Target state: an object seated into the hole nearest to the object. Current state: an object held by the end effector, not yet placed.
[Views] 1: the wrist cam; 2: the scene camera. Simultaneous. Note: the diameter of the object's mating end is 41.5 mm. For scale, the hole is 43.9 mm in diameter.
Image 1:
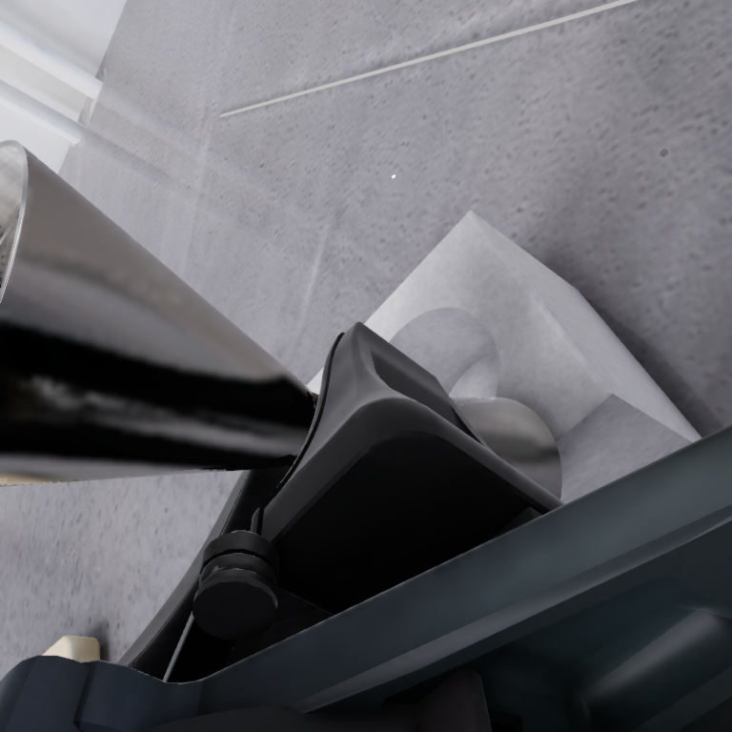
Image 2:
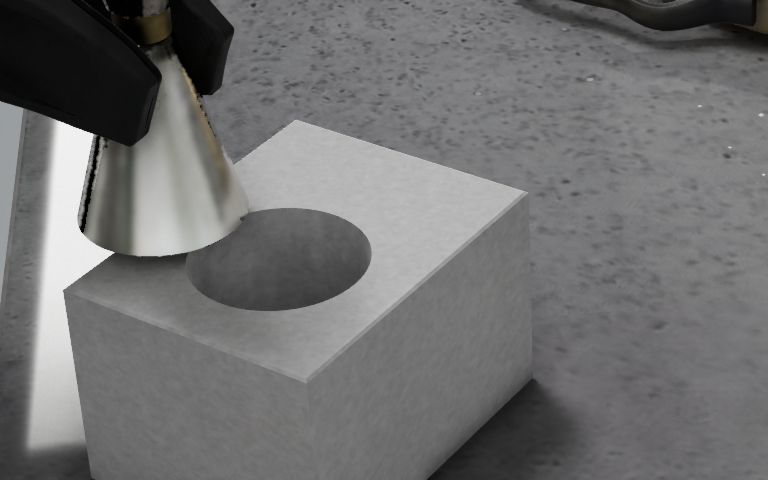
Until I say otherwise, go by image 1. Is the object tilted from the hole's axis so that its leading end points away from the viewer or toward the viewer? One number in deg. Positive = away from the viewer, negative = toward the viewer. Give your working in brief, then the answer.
Leading end at (480, 488)
50 mm back along its center line: (311, 432)
If it were straight, that would be at (313, 426)
The difference has a component of 0.3 px away from the viewer
At about 3.5 px/mm, that's 0.3 / 3.5 = 0.1 mm
Its tail end leans asin(0.1 / 50) = 0° that way
Final answer: 0
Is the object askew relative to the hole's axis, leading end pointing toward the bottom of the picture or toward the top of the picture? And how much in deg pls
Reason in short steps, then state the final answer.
Leading end at (480, 488)
50 mm back along its center line: (311, 432)
If it were straight, that would be at (313, 426)
The difference has a component of 6.0 px toward the bottom of the picture
At about 5.6 px/mm, that's 6.0 / 5.6 = 1.1 mm
Its tail end leans asin(1.1 / 50) = 1° that way, so its leading end points toward the top of the picture
Final answer: 1 degree up
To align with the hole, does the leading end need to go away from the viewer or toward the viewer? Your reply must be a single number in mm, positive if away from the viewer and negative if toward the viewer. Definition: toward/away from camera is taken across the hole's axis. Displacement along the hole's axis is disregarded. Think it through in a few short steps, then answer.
Image 1: leading end at (480, 488), hole at (426, 388)
Image 2: leading end at (163, 211), hole at (278, 257)
Let g be the gap along the axis, d the offset away from image 1's camera, and s the offset downward in image 1
s ≈ 16.7 mm
In image 1 it looks -19.9 mm out along the axis: 0.71 g + 0.71 d - 0.04 s = -19.9
In image 2 it looks -26.7 mm across the axis (right is positive): 0.99 d + 0.16 s = -26.7
Solving: g = 2.6 mm, d = -29.7 mm
Final answer: 29.7
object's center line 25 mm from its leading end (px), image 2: (152, 120)
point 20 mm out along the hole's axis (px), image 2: (272, 185)
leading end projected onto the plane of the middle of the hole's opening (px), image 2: (164, 220)
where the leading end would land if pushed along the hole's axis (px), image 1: (486, 490)
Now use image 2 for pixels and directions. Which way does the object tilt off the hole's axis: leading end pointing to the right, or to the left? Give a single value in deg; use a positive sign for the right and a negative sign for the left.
0
